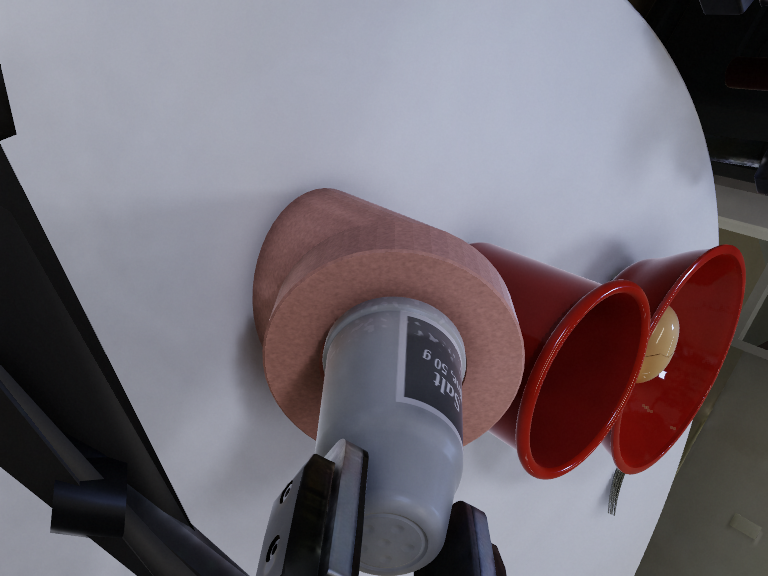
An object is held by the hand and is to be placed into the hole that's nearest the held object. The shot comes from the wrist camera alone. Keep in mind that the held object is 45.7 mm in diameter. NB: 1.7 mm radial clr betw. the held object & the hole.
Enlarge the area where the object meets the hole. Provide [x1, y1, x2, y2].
[140, 116, 600, 576]
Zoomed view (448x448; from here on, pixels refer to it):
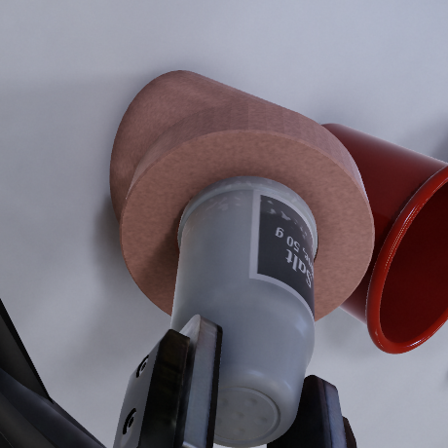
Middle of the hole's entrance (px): (246, 244)
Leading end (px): (247, 233)
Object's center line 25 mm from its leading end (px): (245, 282)
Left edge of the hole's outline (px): (174, 243)
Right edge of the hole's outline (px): (318, 246)
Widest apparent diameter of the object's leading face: 136 px
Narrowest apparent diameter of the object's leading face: 111 px
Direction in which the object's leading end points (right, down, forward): [0.05, -0.49, 0.87]
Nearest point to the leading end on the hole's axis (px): (246, 247)
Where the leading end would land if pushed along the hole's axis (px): (247, 230)
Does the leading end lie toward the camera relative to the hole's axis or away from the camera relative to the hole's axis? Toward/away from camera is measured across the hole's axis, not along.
Toward
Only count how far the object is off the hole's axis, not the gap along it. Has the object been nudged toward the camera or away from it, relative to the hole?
Toward it
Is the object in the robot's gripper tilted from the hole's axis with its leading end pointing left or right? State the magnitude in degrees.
Right, 1°
